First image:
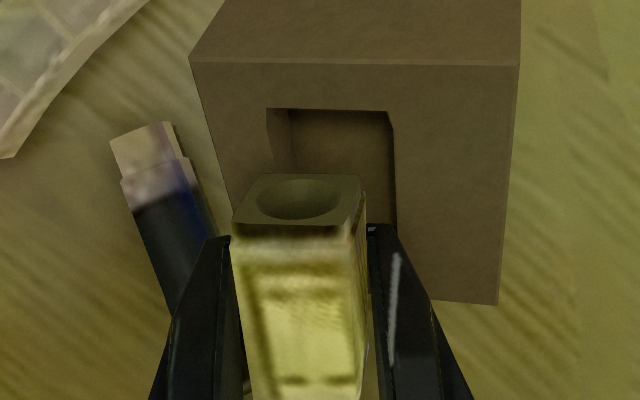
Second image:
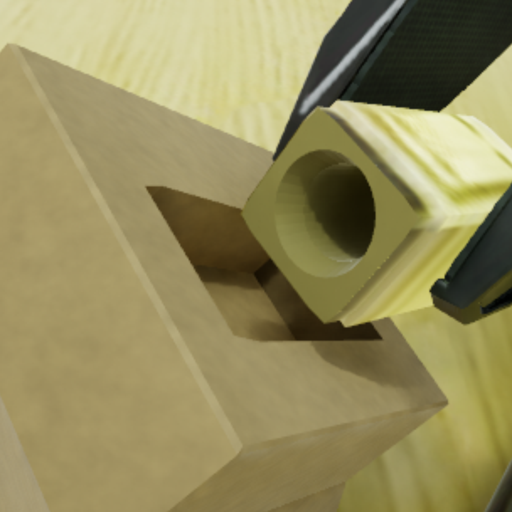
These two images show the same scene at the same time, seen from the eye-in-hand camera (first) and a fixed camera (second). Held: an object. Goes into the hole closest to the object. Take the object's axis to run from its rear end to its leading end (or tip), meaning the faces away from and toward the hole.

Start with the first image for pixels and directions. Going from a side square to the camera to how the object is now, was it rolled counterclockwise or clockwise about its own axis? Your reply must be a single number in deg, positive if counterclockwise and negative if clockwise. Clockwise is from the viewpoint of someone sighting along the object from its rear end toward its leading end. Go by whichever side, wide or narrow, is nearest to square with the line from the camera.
+18
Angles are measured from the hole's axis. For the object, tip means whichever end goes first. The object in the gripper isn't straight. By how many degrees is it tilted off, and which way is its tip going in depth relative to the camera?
16°, tip away from the camera
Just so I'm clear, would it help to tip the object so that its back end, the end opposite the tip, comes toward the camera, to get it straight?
No
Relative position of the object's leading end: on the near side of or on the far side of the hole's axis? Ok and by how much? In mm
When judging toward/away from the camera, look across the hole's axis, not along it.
Far side, 11.1 mm
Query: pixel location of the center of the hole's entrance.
(337, 194)
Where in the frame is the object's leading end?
(317, 259)
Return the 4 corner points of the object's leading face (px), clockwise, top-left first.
(256, 171), (365, 173), (371, 338), (276, 332)
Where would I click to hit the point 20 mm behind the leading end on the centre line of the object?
(298, 320)
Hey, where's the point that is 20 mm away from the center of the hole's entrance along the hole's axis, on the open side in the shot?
(315, 268)
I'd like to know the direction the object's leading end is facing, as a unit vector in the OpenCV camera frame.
[0.17, -0.47, 0.86]
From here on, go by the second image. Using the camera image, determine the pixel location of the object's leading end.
(367, 258)
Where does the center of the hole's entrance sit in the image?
(278, 270)
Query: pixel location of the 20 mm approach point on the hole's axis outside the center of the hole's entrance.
(383, 177)
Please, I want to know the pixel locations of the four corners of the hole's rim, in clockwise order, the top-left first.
(141, 180), (304, 225), (384, 341), (237, 341)
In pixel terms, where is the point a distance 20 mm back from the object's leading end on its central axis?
(450, 157)
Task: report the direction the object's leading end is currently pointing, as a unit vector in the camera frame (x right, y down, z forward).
[-0.52, 0.71, 0.47]
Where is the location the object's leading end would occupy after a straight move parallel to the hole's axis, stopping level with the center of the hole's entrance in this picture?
(325, 294)
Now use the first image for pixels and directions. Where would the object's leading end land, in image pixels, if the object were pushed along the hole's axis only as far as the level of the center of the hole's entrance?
(326, 229)
